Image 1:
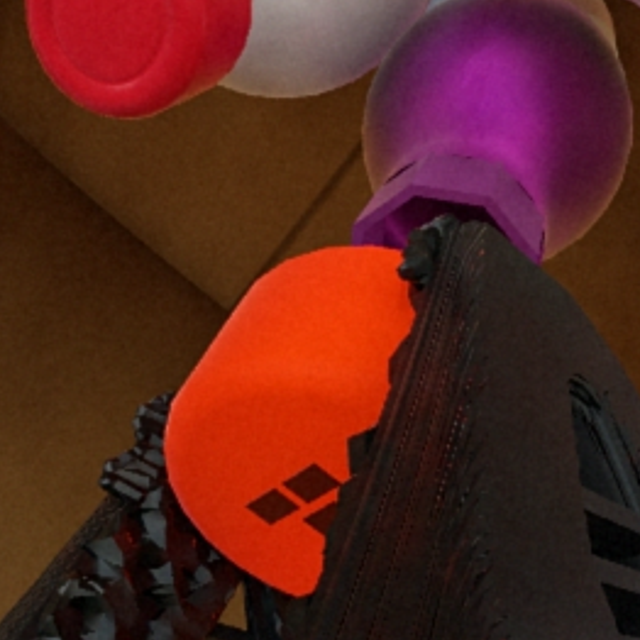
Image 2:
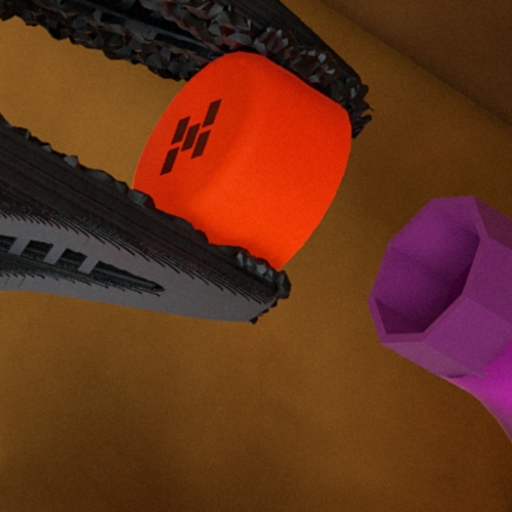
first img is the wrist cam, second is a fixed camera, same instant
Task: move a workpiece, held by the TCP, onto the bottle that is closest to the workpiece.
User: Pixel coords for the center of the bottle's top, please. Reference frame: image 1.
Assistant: (439, 275)

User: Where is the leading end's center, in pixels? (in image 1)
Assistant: (384, 389)

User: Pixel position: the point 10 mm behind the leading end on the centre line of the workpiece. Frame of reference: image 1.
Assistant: (353, 466)

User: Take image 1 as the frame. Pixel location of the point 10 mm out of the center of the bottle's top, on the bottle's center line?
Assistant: (423, 315)

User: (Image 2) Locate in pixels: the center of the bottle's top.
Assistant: (426, 269)

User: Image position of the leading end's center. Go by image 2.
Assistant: (279, 193)

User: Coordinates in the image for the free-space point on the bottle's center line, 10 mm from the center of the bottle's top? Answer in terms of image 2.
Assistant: (376, 239)

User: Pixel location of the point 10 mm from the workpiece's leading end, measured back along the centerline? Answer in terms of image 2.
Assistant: (224, 158)

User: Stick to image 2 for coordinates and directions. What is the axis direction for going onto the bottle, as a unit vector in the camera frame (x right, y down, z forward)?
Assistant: [0.72, 0.43, 0.55]

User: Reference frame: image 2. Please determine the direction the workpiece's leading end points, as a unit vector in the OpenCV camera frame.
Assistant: [0.74, 0.48, 0.48]

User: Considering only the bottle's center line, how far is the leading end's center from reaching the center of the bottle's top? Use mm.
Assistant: 29.4 mm

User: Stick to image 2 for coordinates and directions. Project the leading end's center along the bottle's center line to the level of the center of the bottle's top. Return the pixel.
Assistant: (431, 283)

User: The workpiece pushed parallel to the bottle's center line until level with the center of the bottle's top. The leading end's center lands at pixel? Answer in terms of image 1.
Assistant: (443, 252)

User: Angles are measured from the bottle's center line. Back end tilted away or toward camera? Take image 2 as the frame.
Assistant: away

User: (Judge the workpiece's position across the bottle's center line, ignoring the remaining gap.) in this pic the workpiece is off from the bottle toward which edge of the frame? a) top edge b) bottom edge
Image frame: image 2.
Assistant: b

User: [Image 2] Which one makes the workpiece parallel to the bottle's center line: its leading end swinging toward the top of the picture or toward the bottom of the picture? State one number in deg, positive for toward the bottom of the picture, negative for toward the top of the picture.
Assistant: -1

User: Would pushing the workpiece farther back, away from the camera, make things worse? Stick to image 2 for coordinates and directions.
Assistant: No

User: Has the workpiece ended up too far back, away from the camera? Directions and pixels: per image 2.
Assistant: No

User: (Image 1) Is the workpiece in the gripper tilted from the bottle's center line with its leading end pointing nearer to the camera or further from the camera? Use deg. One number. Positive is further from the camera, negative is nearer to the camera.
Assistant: -5

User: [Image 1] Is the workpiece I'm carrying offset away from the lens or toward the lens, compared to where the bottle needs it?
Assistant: It's offset toward the lens.

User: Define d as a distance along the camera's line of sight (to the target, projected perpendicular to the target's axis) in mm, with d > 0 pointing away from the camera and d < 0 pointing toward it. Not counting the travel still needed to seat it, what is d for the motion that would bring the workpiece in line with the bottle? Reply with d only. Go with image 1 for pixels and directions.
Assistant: 3.2
